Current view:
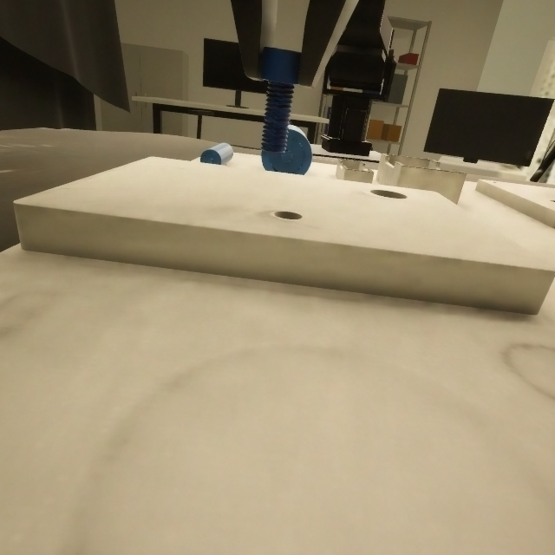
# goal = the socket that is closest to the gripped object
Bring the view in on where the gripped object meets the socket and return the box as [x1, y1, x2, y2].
[160, 40, 390, 270]
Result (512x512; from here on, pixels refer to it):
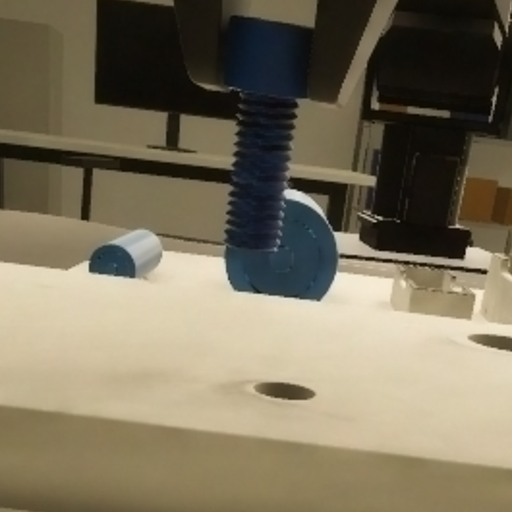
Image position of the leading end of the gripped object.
[251, 246]
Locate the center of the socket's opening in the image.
[284, 390]
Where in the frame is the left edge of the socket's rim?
[253, 386]
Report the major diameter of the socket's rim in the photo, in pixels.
61 px
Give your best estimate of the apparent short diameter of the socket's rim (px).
16 px
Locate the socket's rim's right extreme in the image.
[315, 393]
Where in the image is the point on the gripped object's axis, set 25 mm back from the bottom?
[275, 49]
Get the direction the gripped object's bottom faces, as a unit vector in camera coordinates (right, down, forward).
[-0.13, 0.84, 0.52]
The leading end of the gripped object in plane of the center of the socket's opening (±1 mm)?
no
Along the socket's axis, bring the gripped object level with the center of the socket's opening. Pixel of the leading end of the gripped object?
[238, 370]
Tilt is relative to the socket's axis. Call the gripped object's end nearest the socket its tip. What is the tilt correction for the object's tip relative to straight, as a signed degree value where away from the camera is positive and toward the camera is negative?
-7°
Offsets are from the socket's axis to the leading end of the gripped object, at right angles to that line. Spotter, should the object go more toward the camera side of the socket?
Yes
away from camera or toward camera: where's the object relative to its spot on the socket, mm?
away from camera, 8 mm
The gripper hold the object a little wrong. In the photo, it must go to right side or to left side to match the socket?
Right side
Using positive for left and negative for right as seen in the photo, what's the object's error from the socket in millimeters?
+7 mm
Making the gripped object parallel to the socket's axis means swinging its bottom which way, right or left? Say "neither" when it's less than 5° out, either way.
neither
